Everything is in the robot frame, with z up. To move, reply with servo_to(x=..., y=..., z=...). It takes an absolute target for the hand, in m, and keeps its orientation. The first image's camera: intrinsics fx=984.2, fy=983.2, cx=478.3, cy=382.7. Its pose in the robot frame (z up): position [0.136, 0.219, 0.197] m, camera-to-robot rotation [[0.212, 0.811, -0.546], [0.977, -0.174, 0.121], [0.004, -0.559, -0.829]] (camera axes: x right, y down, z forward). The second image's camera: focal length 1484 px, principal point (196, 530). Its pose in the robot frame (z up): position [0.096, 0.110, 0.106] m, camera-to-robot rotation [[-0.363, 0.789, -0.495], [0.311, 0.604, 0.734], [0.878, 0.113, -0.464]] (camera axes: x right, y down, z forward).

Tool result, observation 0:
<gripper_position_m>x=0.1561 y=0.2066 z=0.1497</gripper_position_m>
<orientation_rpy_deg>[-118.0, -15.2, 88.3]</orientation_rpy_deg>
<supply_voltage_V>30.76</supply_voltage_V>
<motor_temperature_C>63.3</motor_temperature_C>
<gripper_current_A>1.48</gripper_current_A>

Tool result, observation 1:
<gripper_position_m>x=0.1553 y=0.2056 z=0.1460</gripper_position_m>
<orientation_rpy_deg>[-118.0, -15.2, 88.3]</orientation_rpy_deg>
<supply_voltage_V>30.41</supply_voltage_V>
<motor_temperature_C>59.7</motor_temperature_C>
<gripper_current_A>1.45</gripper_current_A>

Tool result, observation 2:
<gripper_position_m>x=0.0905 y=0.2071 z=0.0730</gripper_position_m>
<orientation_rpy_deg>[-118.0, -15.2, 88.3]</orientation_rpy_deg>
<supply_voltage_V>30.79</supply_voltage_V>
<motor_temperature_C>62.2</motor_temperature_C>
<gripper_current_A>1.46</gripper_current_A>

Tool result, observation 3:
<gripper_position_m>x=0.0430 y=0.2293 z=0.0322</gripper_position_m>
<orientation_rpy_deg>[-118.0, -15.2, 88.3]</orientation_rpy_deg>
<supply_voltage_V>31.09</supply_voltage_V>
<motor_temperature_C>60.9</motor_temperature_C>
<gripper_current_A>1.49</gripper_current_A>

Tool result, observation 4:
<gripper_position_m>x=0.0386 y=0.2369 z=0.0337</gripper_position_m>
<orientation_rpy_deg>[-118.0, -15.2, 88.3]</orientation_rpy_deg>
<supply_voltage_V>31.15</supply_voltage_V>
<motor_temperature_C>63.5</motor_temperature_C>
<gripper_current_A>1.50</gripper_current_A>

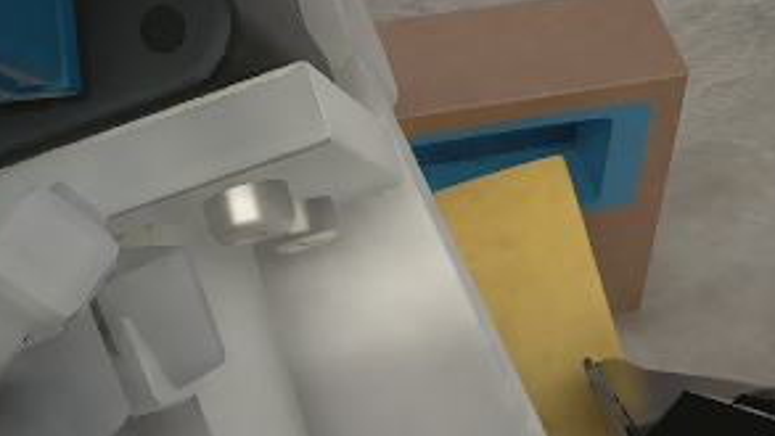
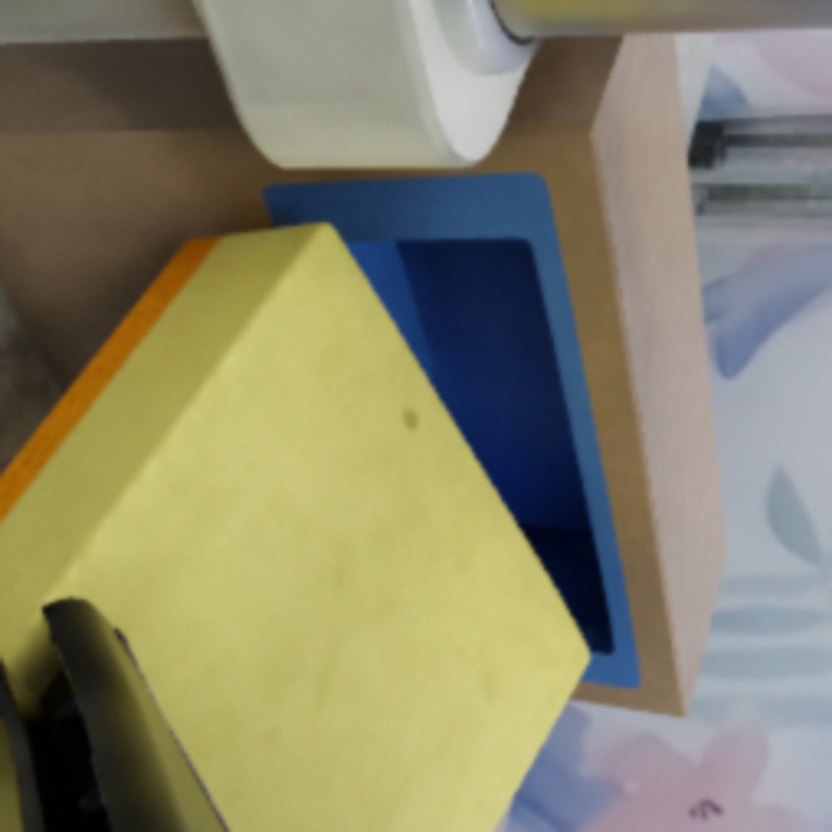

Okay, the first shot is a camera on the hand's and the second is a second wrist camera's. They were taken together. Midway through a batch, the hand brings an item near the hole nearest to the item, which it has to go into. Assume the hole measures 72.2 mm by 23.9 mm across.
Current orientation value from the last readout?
[-118.0, -15.2, 88.3]
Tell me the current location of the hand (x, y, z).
x=0.0386 y=0.2369 z=0.0337
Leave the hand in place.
servo_to(x=0.0386, y=0.2369, z=0.0337)
